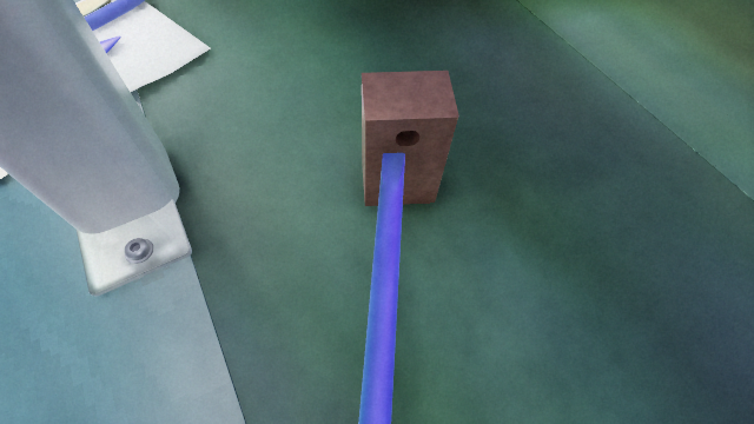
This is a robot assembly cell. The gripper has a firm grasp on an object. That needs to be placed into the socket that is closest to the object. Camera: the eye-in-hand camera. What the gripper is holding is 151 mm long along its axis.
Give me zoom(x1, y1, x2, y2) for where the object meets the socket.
zoom(330, 80, 450, 200)
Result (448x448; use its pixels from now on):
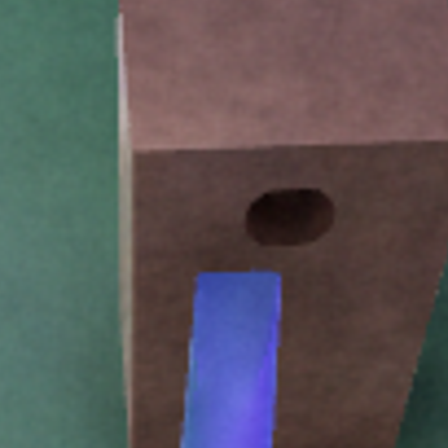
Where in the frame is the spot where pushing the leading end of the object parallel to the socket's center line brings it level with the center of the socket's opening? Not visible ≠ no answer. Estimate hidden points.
(232, 220)
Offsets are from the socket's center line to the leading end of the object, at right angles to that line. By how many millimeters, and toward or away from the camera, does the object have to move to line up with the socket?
1.0 mm away from the camera.
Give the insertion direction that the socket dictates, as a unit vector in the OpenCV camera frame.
[-0.07, -0.86, 0.51]
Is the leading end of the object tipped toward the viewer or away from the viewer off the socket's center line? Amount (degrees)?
2 deg away
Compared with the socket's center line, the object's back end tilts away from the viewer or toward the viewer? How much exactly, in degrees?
2 deg toward
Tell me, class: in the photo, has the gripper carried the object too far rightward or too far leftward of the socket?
It has carried it too far leftward.
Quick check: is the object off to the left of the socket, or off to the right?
It's off to the left.
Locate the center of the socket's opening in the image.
(289, 218)
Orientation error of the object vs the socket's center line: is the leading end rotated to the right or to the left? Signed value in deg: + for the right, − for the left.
8
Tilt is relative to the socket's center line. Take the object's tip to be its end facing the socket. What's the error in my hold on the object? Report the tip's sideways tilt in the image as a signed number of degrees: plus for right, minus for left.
8°
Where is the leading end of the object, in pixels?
(239, 273)
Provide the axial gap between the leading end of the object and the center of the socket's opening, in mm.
7.0
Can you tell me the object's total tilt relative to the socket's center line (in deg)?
9
